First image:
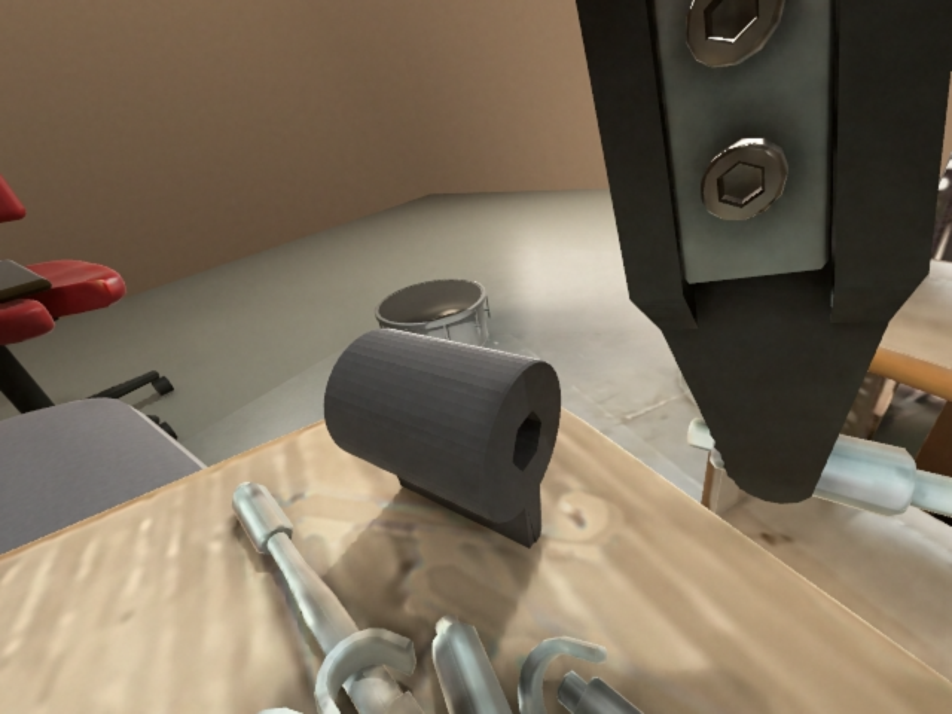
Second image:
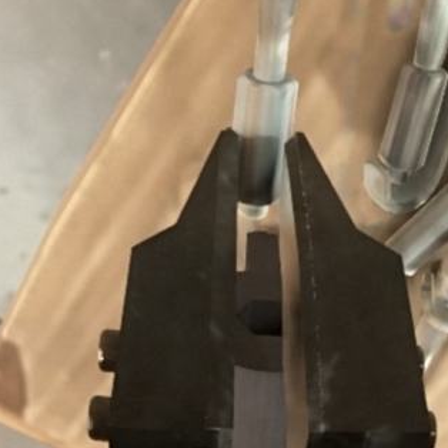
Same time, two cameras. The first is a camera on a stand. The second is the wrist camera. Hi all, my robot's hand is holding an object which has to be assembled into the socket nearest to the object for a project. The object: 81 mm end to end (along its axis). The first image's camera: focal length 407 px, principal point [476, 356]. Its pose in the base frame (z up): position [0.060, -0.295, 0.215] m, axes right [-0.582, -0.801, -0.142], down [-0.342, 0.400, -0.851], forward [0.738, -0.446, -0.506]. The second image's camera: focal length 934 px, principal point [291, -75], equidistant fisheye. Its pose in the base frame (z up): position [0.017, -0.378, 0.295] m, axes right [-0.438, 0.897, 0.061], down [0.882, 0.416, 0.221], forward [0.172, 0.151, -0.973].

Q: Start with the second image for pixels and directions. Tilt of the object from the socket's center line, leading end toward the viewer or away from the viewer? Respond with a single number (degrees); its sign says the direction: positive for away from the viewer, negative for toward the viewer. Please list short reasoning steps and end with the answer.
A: Leading end at [252, 214]
30 mm back along its center line: [273, 34]
If it were straight, that would be at [270, 32]
The difference has a component of 1.3 px toward the viewer
At about 2.29 px/mm, that's 1.3 / 2.29 = 0.6 mm
Its tail end leans asin(0.6 / 30) = 1° that way, so its leading end points away from the viewer
So: 1
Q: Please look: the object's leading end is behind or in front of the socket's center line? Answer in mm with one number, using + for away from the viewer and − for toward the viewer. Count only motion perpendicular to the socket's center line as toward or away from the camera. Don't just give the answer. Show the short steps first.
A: The second image: leading end at [252, 214], socket at [269, 317]
The first image: leading end at [688, 430], socket at [527, 441]
Let g be the gap along the axis, d the offset away from the second image's camera, and s the offset to the right in the second image
s ≈ -4.5 mm
In the second image it looks 15.6 mm out along the axis: 0.81 g + 0.59 d + 0.01 s = 15.6
In the first image it looks -9.1 mm across the axis (down is positive): 0.74 d + 0.67 s = -9.1
Solving: g = 25.3 mm, d = -8.2 mm
So: -8.2
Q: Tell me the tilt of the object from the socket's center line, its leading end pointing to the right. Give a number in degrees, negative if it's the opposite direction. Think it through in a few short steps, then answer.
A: Leading end at [252, 214]
30 mm back along its center line: [273, 34]
If it were straight, that would be at [270, 32]
The difference has a component of 3.1 px to the right
At about 7.04 px/mm, that's 3.1 / 7.04 = 0.4 mm
Its tail end leans asin(0.4 / 30) = 1° that way, so its leading end points to the left
So: -1
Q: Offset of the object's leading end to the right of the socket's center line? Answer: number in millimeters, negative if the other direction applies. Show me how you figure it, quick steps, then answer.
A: Leading end at [252, 214], socket at [269, 317]
Gap along the axis ≈ 25.4 mm
Pushed straight in, it lands at [239, 342]
Its miss has a component of 26.8 px to the left
Scale that way ≈ 5.9 px/mm
Offset = 26.8 / 5.9 = 4.5 mm
So: -4.5
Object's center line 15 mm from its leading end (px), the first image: [814, 462]
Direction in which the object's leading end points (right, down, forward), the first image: [-0.81, -0.17, 0.56]
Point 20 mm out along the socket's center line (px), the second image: [280, 221]
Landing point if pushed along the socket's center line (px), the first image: [537, 392]
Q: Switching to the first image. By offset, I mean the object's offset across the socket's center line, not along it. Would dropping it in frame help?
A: Yes
